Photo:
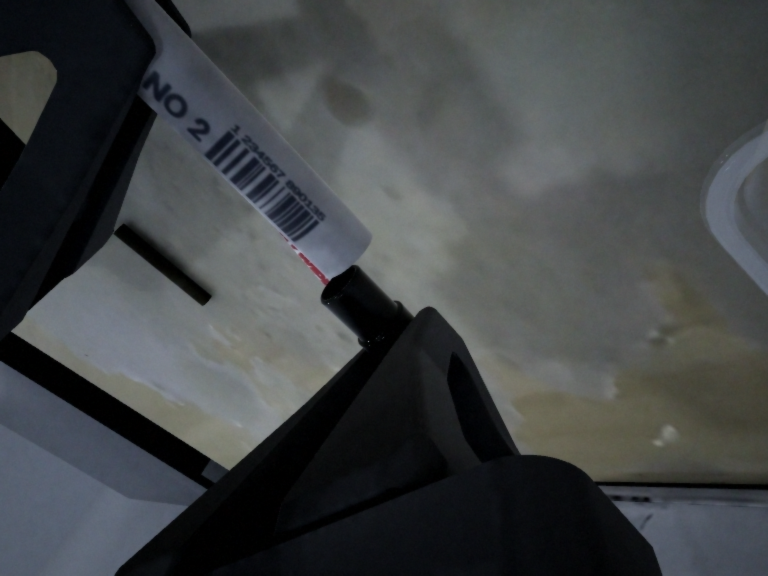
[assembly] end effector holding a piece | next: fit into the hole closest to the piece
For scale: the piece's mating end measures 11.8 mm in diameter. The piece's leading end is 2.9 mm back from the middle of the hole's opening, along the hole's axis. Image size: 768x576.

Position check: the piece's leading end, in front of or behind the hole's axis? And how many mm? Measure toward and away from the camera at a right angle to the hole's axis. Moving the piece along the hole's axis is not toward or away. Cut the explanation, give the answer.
0 mm

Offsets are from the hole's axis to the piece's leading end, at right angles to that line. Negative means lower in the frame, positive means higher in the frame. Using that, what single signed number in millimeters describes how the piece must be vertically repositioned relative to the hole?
+6 mm

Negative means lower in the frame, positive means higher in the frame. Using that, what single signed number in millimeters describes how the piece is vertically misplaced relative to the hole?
-6 mm

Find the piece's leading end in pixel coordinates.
[338, 282]

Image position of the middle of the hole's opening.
[349, 254]

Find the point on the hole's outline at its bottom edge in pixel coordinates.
[329, 274]

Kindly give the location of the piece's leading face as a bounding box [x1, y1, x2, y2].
[318, 263, 357, 302]

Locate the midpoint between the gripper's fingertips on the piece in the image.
[418, 337]

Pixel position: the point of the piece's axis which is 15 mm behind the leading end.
[381, 324]

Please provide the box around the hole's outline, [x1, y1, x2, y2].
[329, 235, 369, 275]

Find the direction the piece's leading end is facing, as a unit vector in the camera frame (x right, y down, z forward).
[-0.65, -0.66, -0.39]

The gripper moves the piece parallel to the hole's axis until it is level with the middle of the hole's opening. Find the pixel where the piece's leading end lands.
[329, 274]
